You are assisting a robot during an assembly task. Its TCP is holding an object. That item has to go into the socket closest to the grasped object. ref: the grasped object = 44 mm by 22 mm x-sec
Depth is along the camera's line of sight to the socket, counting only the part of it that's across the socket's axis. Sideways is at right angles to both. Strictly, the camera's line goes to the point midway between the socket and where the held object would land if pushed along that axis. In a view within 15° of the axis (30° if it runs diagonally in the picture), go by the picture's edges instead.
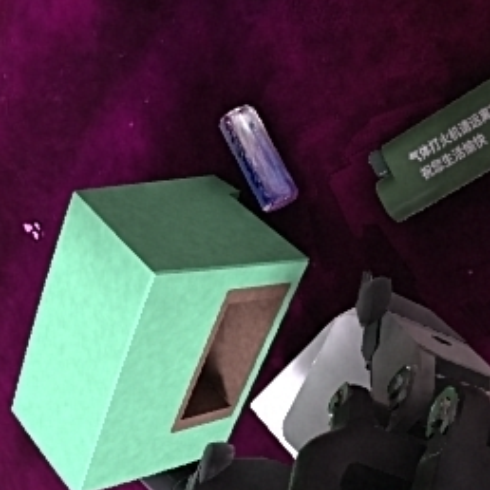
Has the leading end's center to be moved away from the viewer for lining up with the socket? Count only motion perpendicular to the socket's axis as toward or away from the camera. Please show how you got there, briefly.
Leading end at (330, 364), socket at (229, 359)
Gap along the axis ≈ 33.6 mm
Pushed straight in, it lands at (250, 295)
Its miss has a component of 28.1 px toward the viewer
Scale that way ≈ 1.71 px/mm
Offset = 28.1 / 1.71 = 16.4 mm
Answer: Yes
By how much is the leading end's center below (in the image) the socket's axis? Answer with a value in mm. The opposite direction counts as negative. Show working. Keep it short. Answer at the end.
Leading end at (330, 364), socket at (229, 359)
Gap along the axis ≈ 33.6 mm
Pushed straight in, it lands at (250, 295)
Its miss has a component of 60.7 px toward the top of the picture
Scale that way ≈ 3.3 px/mm
Offset = 60.7 / 3.3 = 18.4 mm
Answer: -18.4
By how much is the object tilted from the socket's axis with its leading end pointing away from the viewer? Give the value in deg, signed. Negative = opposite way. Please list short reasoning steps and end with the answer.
Leading end at (330, 364)
10 mm back along its center line: (357, 386)
If it were straight, that would be at (356, 386)
The difference has a component of 1.0 px away from the viewer
At about 1.39 px/mm, that's 1.0 / 1.39 = 0.7 mm
Its back end leans asin(0.7 / 10) = 4° that way, so its leading end points toward the viewer
Answer: -4
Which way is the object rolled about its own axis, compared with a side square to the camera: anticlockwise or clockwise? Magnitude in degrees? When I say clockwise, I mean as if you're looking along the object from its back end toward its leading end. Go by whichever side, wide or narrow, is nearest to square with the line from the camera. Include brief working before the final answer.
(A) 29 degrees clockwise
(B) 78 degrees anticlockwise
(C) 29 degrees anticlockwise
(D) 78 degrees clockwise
Across its leading end, its midline runs from (300, 419) to (362, 304)
Square to the camera, that would run from (283, 421) to (376, 307)
So it's rolled about 29° anticlockwise
Answer: C
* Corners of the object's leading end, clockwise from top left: (340, 310), (382, 299), (321, 410), (277, 429)
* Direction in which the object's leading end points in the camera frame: [-0.76, -0.49, 0.42]
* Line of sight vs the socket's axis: 60 degrees
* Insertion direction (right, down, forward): [-0.73, -0.47, 0.49]
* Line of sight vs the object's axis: 70 degrees
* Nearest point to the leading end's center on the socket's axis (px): (304, 428)
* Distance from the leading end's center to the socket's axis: 24.6 mm
